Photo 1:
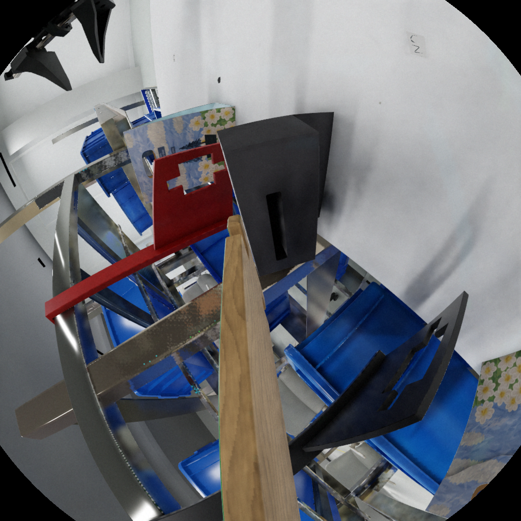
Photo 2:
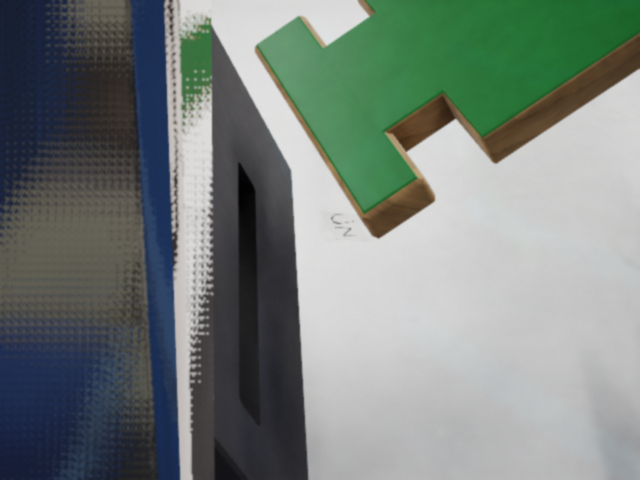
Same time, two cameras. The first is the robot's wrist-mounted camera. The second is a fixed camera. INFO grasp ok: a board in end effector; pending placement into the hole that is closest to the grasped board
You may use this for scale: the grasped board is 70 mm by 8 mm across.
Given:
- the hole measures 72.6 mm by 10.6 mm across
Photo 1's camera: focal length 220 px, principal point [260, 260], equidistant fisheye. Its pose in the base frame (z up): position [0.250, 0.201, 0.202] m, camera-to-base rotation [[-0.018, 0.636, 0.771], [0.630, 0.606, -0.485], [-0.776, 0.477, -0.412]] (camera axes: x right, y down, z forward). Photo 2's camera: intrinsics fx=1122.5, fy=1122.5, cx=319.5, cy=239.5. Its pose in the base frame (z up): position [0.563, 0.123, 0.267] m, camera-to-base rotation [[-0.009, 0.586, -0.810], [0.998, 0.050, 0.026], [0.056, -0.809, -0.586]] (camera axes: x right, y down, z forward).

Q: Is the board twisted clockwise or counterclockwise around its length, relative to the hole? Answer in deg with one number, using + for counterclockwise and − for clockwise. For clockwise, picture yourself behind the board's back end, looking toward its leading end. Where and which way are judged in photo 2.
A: 0
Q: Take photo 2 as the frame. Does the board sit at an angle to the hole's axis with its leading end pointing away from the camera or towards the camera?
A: towards
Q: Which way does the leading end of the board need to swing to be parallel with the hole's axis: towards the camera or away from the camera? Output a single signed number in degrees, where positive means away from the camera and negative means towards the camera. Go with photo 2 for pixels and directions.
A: 9
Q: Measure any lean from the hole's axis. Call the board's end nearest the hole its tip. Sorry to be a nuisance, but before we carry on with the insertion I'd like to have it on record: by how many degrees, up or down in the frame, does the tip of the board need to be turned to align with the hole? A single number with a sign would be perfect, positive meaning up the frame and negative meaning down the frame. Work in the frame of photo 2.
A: +16°
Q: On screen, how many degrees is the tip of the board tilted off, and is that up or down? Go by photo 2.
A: 16°, down
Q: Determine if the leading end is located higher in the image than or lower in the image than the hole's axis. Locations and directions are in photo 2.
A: higher
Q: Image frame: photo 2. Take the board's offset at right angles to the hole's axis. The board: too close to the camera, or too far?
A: Too close
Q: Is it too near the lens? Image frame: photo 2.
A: Yes
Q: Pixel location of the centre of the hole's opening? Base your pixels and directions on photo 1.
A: [278, 231]
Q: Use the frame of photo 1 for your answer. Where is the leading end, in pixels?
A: [248, 262]
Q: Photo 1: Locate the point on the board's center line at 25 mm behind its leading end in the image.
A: [250, 286]
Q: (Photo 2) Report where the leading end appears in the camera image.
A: [307, 135]
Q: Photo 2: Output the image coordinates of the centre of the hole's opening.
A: [248, 282]
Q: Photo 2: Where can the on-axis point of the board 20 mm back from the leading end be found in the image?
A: [388, 80]
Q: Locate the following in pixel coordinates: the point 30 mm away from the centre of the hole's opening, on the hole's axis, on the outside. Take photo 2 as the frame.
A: [374, 244]
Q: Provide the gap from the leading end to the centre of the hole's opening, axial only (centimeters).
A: 2.61
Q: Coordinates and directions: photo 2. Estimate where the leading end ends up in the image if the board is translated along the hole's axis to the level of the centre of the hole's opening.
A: [193, 173]
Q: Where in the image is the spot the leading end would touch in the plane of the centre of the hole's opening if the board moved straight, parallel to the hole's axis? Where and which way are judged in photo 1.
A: [240, 235]
